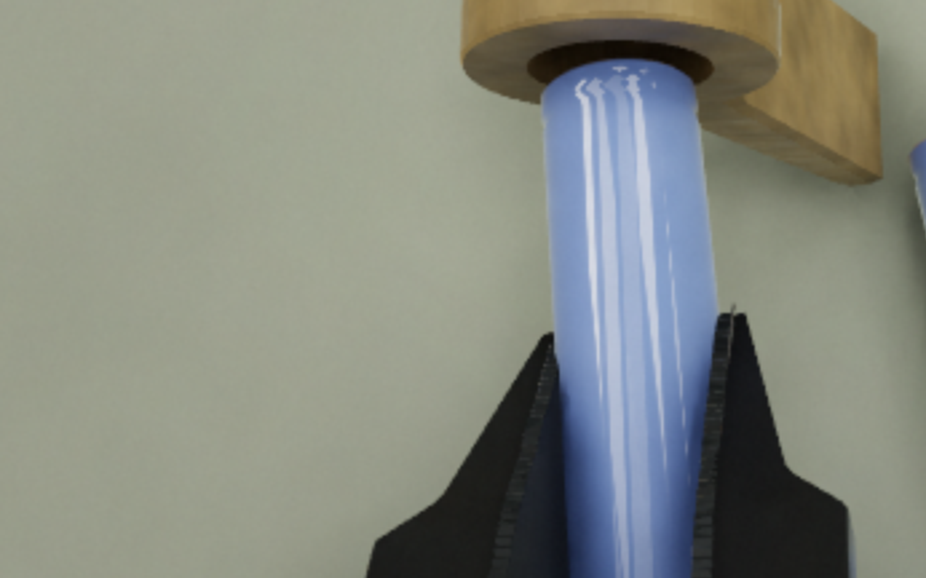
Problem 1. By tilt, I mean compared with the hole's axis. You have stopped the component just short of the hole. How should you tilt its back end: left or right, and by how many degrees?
Left, 5°

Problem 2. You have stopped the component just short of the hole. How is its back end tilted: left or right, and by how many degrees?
Right, 5°

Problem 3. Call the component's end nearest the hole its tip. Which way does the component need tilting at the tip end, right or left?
Right

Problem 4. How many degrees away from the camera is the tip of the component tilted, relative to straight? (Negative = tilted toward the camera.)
9°

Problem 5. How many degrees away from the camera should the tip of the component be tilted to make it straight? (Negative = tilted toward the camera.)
-9°

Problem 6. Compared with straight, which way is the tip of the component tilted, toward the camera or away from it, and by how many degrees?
Away from the camera, 9°

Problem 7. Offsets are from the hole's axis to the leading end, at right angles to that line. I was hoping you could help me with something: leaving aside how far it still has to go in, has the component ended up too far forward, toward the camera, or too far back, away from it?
back

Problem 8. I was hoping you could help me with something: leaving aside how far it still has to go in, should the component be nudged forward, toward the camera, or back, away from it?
forward
